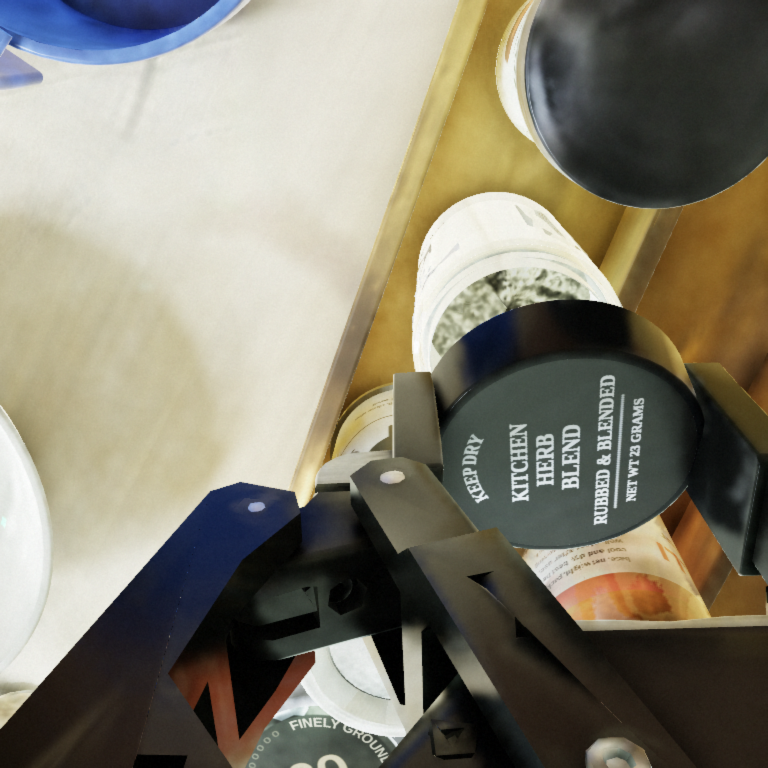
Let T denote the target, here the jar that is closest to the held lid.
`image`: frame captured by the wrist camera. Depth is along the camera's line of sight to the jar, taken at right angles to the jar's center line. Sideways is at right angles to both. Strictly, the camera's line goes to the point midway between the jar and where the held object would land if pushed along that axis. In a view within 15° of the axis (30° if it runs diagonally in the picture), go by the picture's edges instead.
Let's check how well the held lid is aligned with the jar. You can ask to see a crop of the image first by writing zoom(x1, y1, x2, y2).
zoom(350, 150, 750, 550)
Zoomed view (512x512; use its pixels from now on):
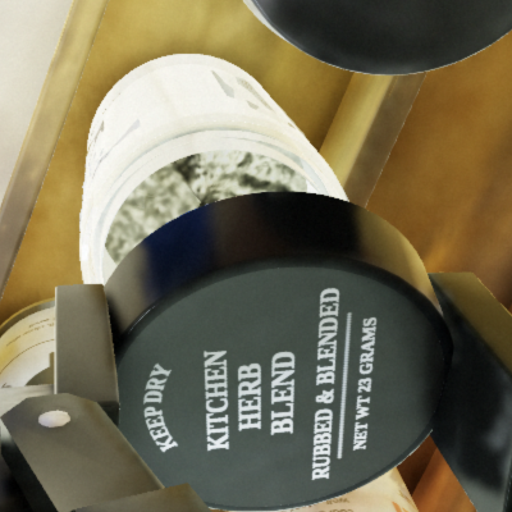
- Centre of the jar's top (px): (222, 270)
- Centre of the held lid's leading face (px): (259, 329)
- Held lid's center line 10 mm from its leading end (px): (270, 377)
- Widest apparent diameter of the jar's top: 272 px
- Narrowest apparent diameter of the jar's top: 254 px
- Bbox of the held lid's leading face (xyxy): [91, 189, 430, 446]
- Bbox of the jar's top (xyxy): [88, 138, 358, 394]
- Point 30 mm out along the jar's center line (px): (243, 335)
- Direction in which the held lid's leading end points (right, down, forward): [-0.02, -0.63, 0.77]
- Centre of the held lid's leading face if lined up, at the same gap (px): (236, 315)
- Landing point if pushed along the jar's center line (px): (242, 284)
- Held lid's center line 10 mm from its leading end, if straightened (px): (268, 355)

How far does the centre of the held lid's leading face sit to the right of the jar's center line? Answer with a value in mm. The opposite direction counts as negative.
+2

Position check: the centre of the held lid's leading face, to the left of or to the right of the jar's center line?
Right

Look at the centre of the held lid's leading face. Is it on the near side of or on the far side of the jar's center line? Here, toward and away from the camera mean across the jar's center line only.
Far side

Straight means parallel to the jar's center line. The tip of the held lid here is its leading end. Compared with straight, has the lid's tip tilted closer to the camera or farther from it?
Closer to the camera.
